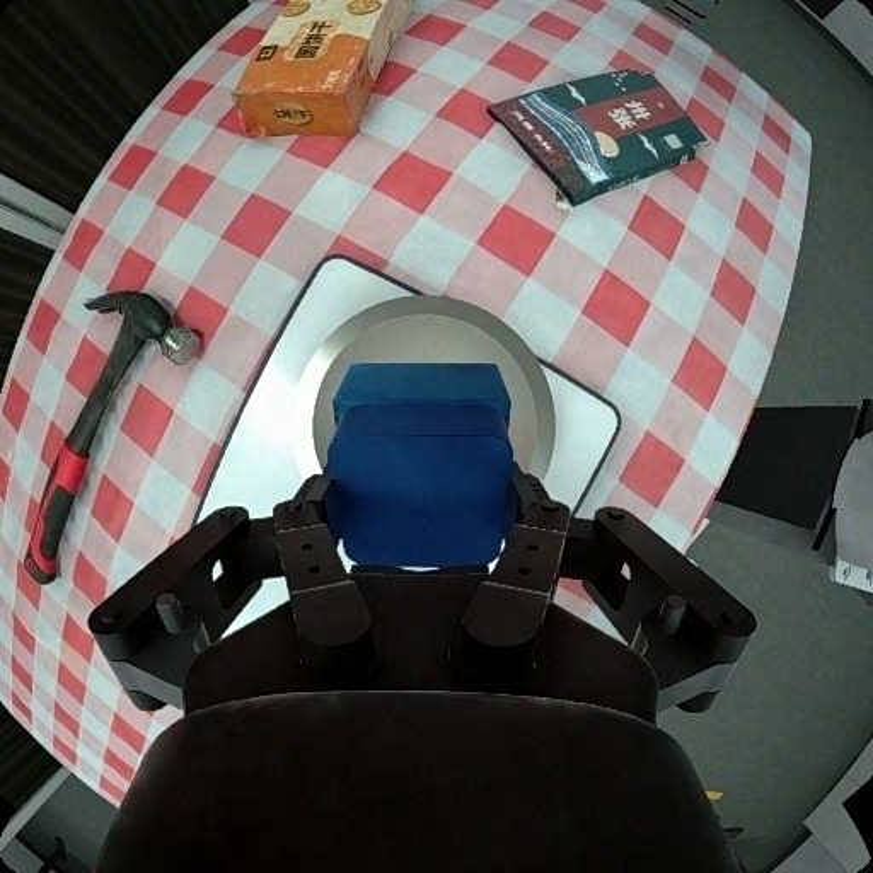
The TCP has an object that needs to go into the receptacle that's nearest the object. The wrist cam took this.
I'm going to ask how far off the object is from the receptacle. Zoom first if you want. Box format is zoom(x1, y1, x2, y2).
zoom(150, 220, 590, 660)
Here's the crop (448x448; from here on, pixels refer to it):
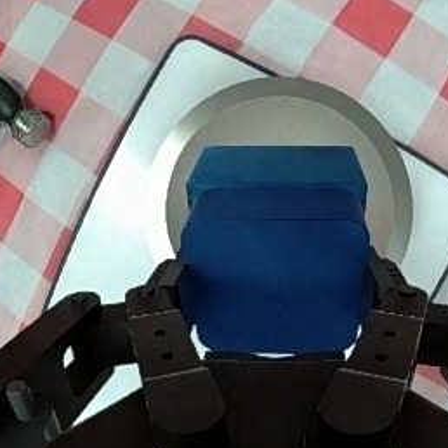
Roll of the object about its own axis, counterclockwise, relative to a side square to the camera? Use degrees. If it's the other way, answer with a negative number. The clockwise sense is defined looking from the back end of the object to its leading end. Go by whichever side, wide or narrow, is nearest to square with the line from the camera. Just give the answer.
2
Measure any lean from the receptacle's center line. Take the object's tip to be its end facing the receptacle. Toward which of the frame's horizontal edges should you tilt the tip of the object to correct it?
Toward the bottom edge
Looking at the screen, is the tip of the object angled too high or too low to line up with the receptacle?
Too high
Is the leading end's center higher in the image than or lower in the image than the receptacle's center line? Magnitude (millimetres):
0.6 mm higher
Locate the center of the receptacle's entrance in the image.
(278, 211)
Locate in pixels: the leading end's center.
(279, 210)
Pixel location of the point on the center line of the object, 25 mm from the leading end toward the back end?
(277, 241)
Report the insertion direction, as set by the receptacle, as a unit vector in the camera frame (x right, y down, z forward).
[-0.02, -0.05, 1.00]
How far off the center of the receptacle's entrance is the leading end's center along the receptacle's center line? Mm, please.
Can't tell exactly from nearly end-on: about 11 to 33 mm. A side view would settle it.
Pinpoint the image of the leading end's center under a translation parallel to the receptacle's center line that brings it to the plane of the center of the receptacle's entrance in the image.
(279, 210)
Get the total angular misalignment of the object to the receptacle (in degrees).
28
